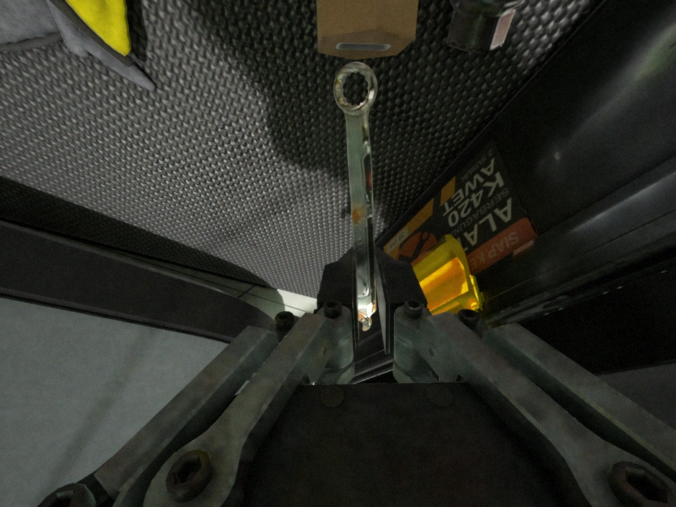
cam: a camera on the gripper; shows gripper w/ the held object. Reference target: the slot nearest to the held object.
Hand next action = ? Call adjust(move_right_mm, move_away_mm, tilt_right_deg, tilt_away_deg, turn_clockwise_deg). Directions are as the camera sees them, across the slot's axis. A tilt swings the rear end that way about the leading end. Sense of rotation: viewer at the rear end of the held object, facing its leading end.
adjust(2.9, -0.2, -3, -7, 29)
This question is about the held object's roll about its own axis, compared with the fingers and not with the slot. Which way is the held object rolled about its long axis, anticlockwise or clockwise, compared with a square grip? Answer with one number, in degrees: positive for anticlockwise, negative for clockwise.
+19
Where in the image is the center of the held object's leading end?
(354, 62)
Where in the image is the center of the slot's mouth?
(363, 46)
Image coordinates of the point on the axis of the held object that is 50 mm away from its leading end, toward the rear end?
(358, 201)
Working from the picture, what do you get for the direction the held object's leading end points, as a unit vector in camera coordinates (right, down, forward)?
[-0.07, -0.86, -0.51]
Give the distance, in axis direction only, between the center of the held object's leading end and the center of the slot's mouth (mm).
4.1 mm
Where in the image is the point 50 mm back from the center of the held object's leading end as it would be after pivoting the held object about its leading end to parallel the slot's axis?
(352, 205)
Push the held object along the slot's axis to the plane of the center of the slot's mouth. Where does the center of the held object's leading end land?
(354, 47)
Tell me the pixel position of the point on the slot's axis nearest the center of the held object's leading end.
(362, 61)
